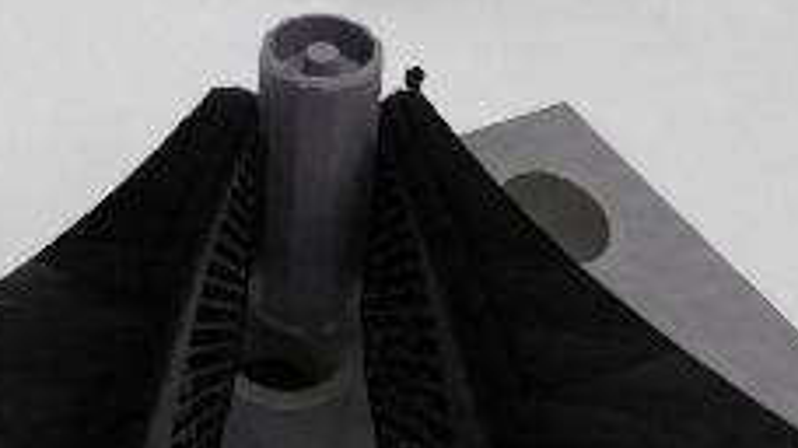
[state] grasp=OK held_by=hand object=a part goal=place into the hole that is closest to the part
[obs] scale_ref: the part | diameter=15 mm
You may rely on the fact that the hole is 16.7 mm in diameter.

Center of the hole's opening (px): (286, 322)
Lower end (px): (306, 289)
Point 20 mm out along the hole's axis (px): (308, 212)
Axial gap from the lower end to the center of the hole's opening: 2.2 mm
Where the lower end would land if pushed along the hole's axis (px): (304, 299)
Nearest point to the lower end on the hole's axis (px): (288, 311)
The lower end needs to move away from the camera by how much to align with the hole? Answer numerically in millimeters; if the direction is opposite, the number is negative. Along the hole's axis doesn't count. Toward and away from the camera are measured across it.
-3.5
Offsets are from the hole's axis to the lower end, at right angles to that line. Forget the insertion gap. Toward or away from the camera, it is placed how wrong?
Too far away from the camera
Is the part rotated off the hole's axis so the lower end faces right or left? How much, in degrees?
Right, 5 degrees
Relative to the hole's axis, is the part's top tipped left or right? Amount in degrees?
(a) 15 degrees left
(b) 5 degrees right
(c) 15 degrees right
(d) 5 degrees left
d
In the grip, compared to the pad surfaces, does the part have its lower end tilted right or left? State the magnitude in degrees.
0 degrees
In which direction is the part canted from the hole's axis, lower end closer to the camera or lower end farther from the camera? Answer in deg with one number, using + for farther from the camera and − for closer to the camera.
-3
